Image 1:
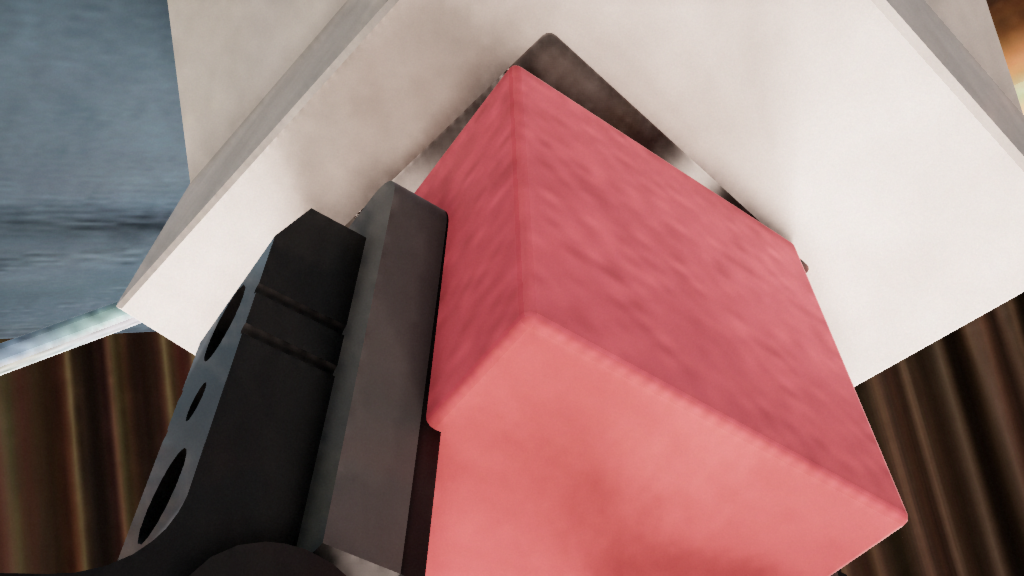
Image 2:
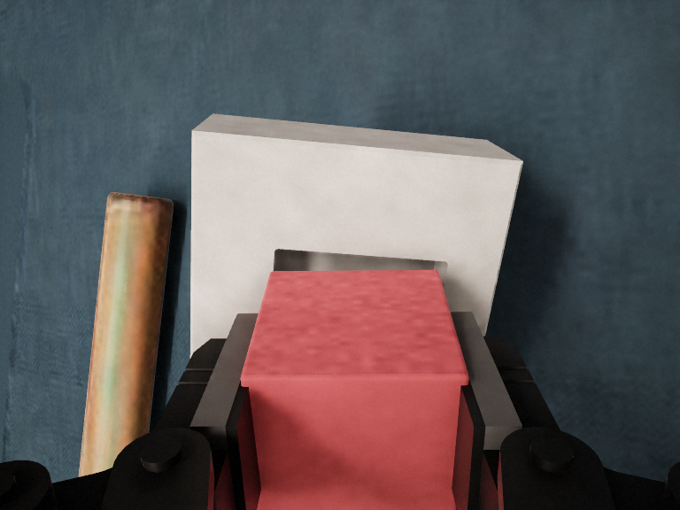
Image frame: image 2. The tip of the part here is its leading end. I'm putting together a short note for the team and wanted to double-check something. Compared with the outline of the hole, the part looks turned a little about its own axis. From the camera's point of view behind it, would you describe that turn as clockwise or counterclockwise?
Counterclockwise
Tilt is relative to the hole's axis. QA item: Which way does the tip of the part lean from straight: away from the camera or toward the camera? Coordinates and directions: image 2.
The tip leans 5° toward the camera.
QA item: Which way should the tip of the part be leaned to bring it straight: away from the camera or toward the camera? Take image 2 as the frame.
The tip should be leaned 5° away from the camera.
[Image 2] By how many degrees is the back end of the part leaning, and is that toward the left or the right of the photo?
5°, toward the left.
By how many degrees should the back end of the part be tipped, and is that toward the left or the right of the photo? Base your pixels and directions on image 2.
5°, toward the right.
